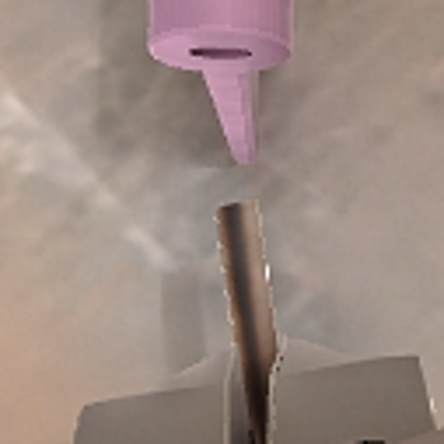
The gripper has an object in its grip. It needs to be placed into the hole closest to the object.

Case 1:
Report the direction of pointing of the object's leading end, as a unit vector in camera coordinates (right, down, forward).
[-0.16, -0.97, 0.20]
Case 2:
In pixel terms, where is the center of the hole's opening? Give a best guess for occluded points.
[220, 53]
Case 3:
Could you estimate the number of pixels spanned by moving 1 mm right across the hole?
9.9
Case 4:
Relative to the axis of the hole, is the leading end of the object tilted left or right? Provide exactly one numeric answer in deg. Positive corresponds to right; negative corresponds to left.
-10.0
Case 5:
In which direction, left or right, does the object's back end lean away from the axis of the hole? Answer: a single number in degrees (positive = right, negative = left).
10.0
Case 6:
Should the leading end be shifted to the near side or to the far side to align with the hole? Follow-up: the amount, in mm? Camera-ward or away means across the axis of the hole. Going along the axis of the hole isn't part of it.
7.8 mm to the near side
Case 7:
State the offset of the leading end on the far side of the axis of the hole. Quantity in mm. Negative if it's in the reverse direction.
7.8
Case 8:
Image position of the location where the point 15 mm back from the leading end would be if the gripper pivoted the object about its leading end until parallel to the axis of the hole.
[232, 347]
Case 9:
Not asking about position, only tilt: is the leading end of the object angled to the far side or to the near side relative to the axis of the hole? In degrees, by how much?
1.9° to the far side
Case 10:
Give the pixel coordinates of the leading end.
[235, 203]
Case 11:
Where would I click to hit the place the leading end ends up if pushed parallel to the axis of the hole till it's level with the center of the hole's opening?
[238, 74]
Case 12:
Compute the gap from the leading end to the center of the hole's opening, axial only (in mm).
13.9
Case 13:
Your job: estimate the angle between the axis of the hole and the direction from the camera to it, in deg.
73.5
